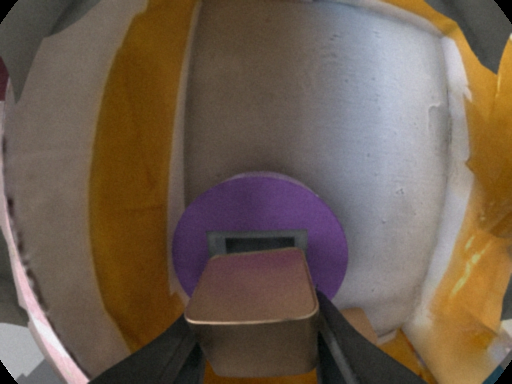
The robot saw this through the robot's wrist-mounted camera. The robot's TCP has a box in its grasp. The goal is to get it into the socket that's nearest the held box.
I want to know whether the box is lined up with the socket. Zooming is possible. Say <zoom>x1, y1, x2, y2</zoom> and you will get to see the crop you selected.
<zoom>140, 170, 350, 380</zoom>
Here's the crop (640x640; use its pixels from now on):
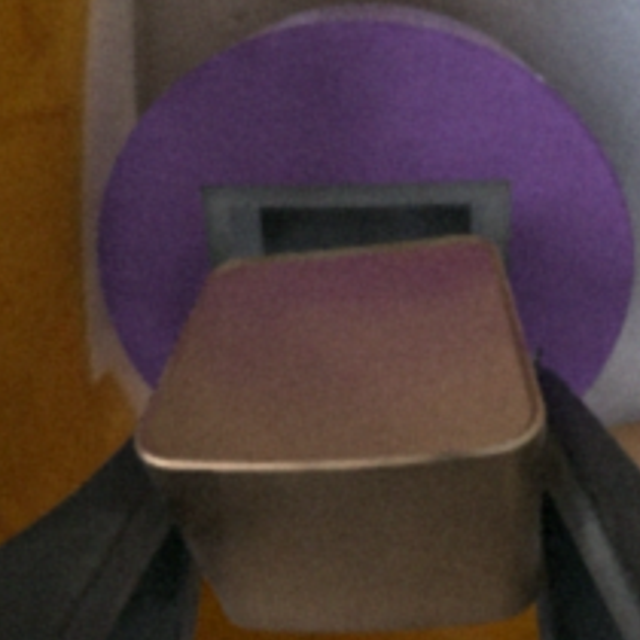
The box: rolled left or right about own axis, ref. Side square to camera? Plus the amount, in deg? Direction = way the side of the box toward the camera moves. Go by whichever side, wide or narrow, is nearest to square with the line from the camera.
left, 10°
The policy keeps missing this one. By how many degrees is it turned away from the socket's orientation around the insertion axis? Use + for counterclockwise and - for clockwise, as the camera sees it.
6°
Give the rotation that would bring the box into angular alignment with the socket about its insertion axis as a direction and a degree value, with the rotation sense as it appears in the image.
clockwise 6 deg
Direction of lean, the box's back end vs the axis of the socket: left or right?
right
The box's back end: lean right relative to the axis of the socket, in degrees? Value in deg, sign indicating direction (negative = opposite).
2
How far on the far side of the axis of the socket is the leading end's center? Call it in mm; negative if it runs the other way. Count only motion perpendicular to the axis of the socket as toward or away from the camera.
0
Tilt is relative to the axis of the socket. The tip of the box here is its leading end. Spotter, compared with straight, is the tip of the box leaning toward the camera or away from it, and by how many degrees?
Toward the camera, 4°
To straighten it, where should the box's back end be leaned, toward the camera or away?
It should be leaned toward the camera.
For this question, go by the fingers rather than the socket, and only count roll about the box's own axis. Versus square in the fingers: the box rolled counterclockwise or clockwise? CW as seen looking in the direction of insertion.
counterclockwise
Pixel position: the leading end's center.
[367, 341]
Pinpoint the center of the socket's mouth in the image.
[359, 304]
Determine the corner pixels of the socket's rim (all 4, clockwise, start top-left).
[225, 206], [486, 202], [479, 383], [250, 383]
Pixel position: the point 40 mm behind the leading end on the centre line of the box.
[357, 526]
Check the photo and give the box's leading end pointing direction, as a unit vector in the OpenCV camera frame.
[0.05, -0.24, 0.97]
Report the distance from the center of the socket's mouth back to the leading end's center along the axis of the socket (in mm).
12 mm
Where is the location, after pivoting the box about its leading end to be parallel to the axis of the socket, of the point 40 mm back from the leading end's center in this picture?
[349, 513]
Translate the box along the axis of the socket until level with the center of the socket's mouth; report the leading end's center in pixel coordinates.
[371, 306]
